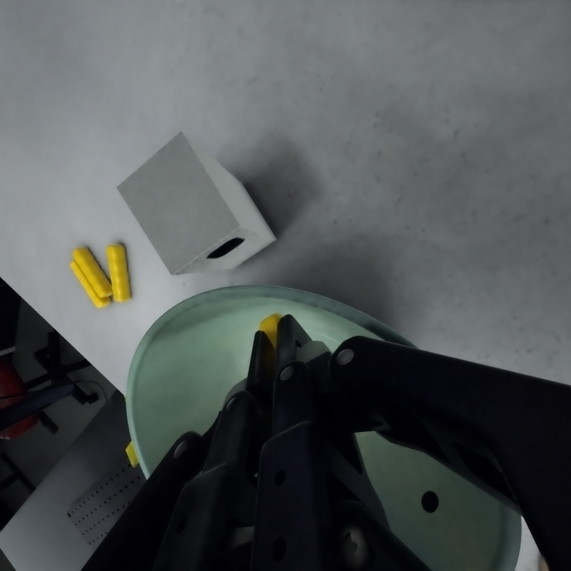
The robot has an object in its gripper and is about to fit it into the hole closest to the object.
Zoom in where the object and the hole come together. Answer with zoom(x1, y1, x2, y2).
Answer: zoom(150, 220, 300, 370)
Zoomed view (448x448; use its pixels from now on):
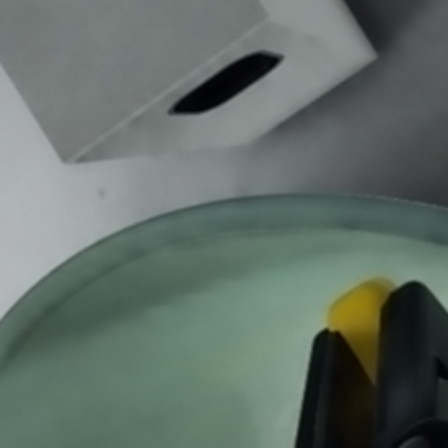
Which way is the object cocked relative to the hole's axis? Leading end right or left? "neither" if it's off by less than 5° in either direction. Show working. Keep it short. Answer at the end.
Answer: Leading end at (352, 289)
10 mm back along its center line: (386, 341)
If it were straight, that would be at (385, 341)
The difference has a component of 1.4 px right
At about 6.29 px/mm, that's 1.4 / 6.29 = 0.2 mm
Its back end leans asin(0.2 / 10) = 1° that way, so its leading end points left
Answer: neither
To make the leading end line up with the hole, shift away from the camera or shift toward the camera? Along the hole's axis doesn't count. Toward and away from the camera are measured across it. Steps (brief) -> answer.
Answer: Leading end at (352, 289), hole at (228, 84)
Gap along the axis ≈ 39.1 mm
Pushed straight in, it lands at (223, 83)
Its miss has a component of 3.5 px toward the camera
Scale that way ≈ 1.54 px/mm
Offset = 3.5 / 1.54 = 2.3 mm
Answer: away
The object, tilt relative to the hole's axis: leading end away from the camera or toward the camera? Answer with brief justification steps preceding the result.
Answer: If it were straight, the object would be seen about 95° from end-on
It's seen about 88° from end-on
Its back end leans 95 - 88 = 7° toward the camera, so its leading end points away from the camera
Answer: away
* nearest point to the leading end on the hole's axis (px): (354, 286)
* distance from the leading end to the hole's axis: 2.3 mm
